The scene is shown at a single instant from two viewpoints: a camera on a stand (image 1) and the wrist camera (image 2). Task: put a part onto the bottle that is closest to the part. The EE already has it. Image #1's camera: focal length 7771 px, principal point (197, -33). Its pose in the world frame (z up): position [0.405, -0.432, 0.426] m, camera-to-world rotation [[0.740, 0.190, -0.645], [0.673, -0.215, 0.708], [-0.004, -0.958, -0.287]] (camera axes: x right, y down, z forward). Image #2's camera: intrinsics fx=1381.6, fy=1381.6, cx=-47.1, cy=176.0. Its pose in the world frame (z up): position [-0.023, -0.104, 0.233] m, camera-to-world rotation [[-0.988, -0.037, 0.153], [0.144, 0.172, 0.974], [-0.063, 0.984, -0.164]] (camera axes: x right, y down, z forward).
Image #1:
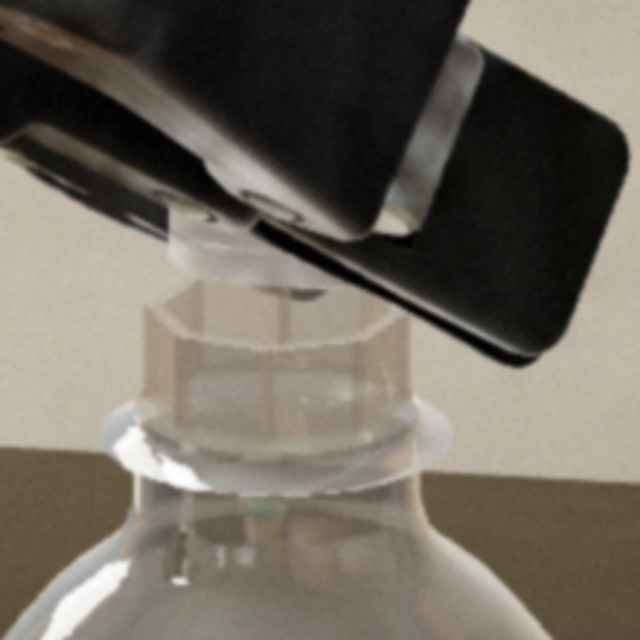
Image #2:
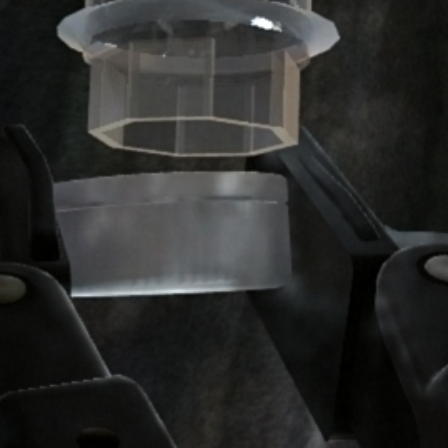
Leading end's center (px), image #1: (331, 254)
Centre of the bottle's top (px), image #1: (276, 306)
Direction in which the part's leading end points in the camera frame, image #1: [0.02, 0.98, 0.17]
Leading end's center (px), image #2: (157, 185)
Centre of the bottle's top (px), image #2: (193, 138)
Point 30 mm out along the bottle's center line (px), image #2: (183, 409)
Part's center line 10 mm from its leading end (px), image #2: (162, 272)
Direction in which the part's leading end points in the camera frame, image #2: [-0.04, -0.99, 0.10]
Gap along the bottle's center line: 4.9 mm
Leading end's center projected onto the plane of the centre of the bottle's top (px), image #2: (159, 142)
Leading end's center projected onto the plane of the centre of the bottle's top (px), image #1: (331, 307)
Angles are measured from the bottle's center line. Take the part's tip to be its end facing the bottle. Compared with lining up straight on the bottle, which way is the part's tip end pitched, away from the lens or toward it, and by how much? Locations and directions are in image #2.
Toward the lens, 4°
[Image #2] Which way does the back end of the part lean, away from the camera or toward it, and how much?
Away from the camera, 4 degrees.
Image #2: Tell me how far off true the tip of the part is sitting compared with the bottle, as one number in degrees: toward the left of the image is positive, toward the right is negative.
5°
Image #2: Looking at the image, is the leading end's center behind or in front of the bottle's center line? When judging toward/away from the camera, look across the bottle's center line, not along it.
Behind
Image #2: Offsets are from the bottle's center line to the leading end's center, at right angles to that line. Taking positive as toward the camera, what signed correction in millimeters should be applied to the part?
+3.1 mm
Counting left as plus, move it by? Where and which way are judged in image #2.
-3.8 mm
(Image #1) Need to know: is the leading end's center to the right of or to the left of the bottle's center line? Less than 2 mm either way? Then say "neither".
Right
